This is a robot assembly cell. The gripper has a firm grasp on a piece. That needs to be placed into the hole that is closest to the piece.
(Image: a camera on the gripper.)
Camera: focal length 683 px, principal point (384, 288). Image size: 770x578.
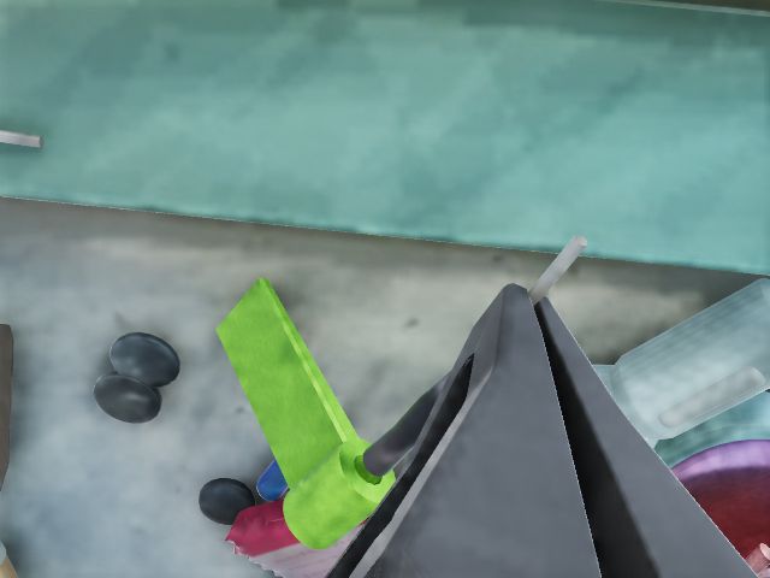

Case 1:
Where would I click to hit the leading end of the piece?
(376, 461)
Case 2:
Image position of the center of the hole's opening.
(368, 469)
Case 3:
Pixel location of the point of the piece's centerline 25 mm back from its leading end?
(432, 414)
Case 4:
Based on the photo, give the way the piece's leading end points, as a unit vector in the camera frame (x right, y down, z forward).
[-0.49, 0.56, 0.67]
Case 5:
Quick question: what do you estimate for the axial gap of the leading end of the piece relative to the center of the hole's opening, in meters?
0.0092
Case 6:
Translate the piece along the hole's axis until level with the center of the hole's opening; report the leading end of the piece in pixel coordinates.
(353, 481)
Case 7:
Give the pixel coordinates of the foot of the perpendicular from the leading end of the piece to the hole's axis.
(391, 450)
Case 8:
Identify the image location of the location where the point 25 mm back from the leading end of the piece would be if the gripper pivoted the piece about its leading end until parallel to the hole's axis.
(447, 402)
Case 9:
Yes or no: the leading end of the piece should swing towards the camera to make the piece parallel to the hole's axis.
yes
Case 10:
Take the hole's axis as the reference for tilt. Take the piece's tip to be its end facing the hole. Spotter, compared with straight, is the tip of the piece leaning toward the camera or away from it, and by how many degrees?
Away from the camera, 15°
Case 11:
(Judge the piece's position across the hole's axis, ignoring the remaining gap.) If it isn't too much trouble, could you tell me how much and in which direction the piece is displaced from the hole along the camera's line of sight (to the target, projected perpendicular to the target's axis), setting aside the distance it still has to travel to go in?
7.4 mm toward the camera
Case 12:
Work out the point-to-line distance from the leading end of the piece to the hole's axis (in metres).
0.0074
